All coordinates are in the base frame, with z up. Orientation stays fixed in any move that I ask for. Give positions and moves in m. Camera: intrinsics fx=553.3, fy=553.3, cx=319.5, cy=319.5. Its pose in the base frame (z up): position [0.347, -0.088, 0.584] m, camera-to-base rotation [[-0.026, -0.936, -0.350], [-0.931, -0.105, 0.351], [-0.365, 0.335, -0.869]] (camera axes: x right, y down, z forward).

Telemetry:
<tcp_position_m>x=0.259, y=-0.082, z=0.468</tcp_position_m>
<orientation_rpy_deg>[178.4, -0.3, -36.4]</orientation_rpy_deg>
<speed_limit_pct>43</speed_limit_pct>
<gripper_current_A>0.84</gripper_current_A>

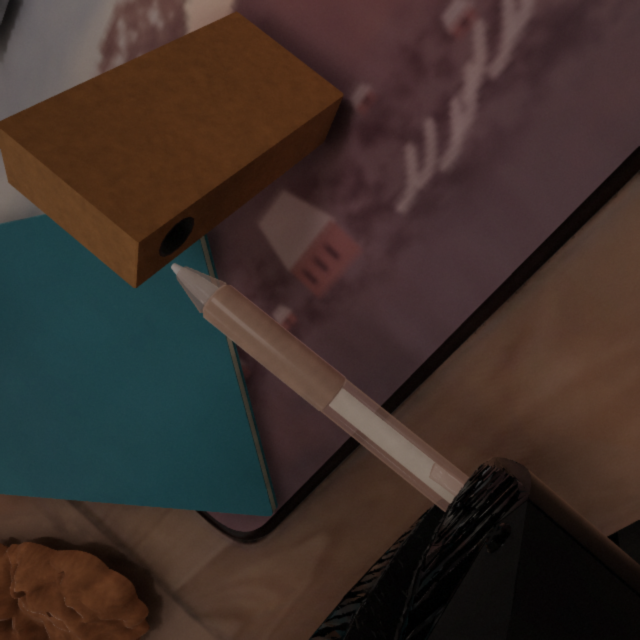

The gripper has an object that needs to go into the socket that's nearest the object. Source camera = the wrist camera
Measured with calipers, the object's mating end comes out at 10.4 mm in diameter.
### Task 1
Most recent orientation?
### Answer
[178.4, -0.3, -36.4]

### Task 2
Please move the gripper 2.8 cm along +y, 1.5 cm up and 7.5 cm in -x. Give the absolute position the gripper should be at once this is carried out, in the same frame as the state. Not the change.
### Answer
x=0.184, y=-0.054, z=0.483
